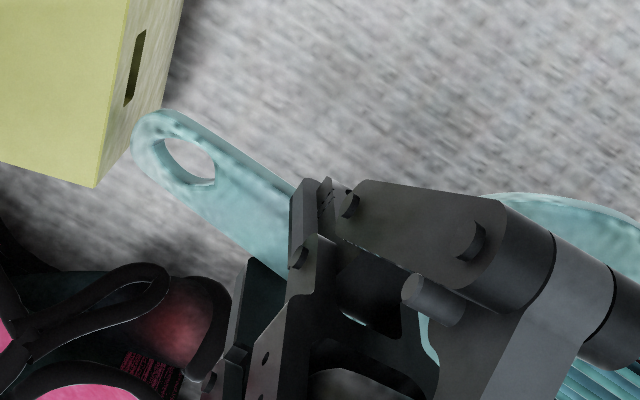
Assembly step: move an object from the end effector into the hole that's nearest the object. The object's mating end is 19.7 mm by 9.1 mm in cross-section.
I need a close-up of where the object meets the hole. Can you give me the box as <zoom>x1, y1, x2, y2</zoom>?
<zoom>0, 0, 370, 370</zoom>
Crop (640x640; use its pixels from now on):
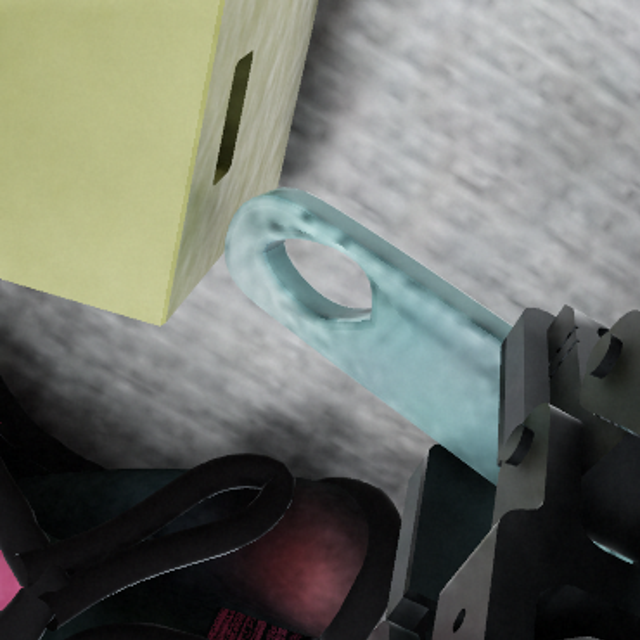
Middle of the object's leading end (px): (241, 214)
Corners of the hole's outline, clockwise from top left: (236, 62), (254, 48), (230, 169), (211, 188)

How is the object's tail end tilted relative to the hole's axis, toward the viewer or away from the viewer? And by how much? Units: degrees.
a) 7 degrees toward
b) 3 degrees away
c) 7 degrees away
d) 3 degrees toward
a

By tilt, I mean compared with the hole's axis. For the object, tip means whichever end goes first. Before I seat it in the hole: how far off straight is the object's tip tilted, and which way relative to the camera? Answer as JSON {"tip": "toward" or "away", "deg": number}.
{"tip": "away", "deg": 7}
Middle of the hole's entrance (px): (233, 118)
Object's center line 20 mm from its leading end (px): (343, 287)
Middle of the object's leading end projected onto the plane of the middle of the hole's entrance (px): (211, 205)
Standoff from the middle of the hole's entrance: 4.8 mm

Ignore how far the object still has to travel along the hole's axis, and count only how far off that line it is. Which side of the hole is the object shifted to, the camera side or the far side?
The far side, 2.6 mm.
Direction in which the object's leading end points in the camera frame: [-0.81, -0.58, 0.02]

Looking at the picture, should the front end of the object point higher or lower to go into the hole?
lower

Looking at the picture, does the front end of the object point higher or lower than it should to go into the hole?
higher
